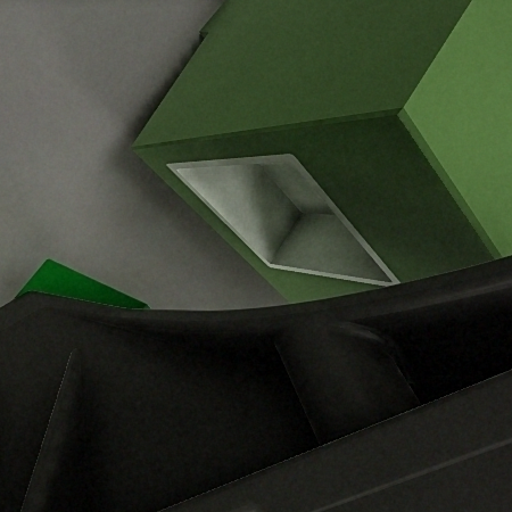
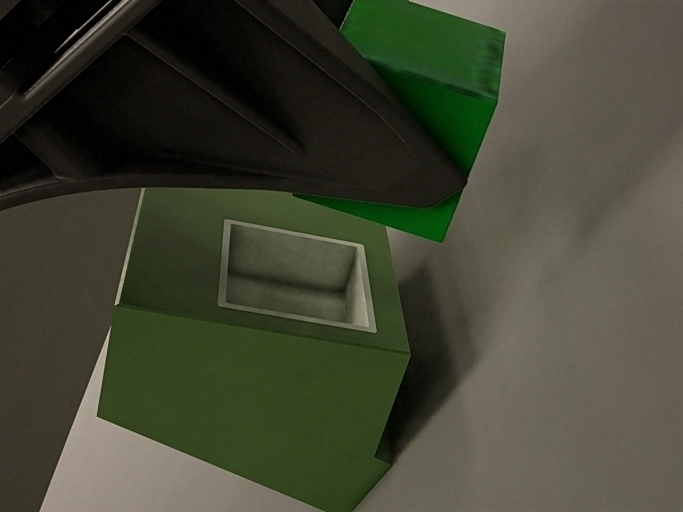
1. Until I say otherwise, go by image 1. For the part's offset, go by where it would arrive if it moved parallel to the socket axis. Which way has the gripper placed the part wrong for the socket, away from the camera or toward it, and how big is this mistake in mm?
Away from the camera, 5.5 mm.

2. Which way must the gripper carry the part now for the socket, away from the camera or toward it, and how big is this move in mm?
Toward the camera, 5.5 mm.

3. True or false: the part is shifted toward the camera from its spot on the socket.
False

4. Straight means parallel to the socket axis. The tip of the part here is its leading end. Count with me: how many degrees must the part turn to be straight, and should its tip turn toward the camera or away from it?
4.0 degrees, toward the camera.

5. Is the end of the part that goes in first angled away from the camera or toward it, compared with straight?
away

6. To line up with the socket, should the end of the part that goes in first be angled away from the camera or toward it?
toward

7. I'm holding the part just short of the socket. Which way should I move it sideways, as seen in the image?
Right.

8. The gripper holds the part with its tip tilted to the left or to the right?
The tip is tilted to the right.
